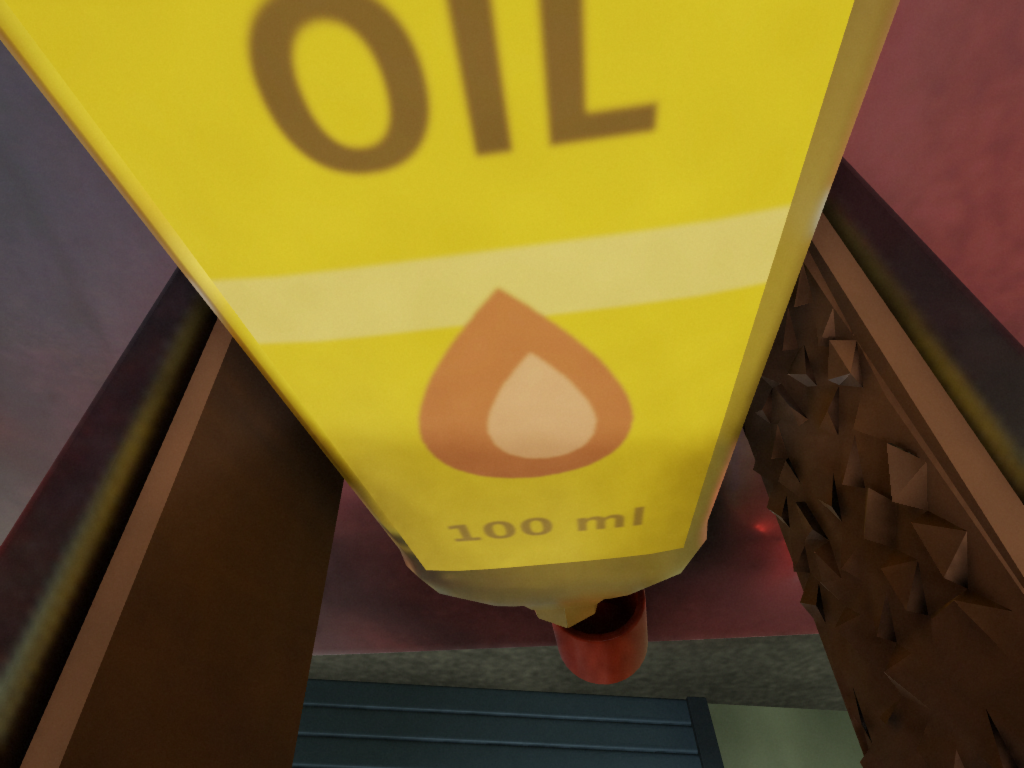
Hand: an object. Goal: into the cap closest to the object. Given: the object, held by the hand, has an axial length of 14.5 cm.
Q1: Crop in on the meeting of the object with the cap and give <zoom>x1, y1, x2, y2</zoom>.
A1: <zoom>320, 330, 690, 700</zoom>
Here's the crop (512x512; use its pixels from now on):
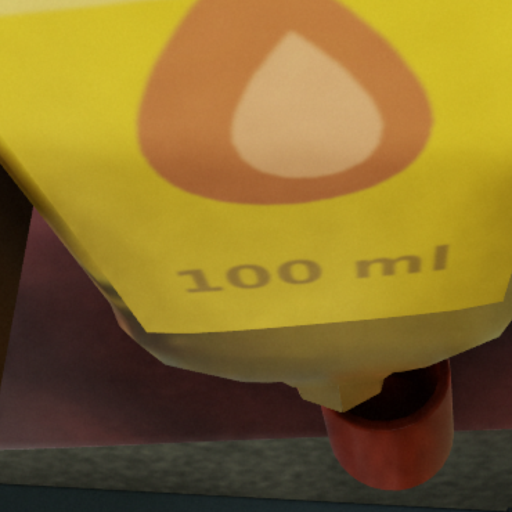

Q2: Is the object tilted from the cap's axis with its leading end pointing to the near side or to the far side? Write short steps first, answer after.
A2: Leading end at [337, 356]
50 mm back along its center line: [309, 198]
If it were straight, that would be at [284, 98]
The difference has a component of 89.3 px to the near side
At about 6.53 px/mm, that's 89.3 / 6.53 = 13.7 mm
Its tail end leans asin(13.7 / 50) = 16° that way, so its leading end points to the far side
Answer: far side

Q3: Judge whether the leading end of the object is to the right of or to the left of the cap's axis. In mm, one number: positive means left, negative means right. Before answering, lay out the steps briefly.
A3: Leading end at [337, 356], cap at [380, 366]
Gap along the axis ≈ 4.1 mm
Pushed straight in, it lands at [340, 371]
Its miss has a component of 40.7 px left
Scale that way ≈ 6.64 px/mm
Offset = 40.7 / 6.64 = 6.1 mm
Answer: 6.1

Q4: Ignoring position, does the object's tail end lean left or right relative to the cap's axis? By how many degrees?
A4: 1° right
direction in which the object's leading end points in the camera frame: [0.13, 0.59, 0.80]
